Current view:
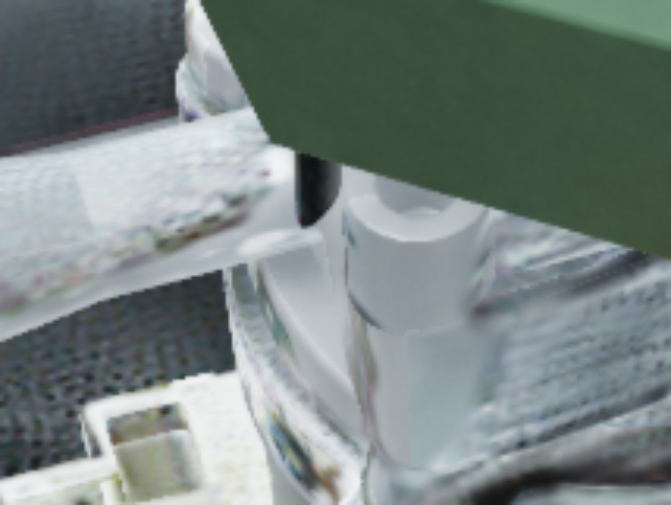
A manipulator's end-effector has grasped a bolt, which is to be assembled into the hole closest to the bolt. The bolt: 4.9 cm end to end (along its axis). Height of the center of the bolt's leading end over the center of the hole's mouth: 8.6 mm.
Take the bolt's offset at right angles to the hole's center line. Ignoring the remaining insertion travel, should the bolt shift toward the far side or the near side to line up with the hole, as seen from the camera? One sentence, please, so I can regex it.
It should shift toward the far side.
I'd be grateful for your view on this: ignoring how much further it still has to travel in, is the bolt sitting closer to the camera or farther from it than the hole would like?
closer
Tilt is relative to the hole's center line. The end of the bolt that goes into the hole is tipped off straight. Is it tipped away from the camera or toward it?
away
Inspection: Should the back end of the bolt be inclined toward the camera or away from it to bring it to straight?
The back end should be inclined 7° away from the camera.
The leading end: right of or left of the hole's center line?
left
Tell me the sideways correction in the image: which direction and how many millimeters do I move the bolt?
Right, 7.4 mm
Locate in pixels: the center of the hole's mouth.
[418, 181]
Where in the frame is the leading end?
[319, 202]
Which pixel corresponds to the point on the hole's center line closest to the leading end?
[415, 107]
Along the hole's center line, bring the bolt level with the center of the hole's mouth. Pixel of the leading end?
[323, 276]
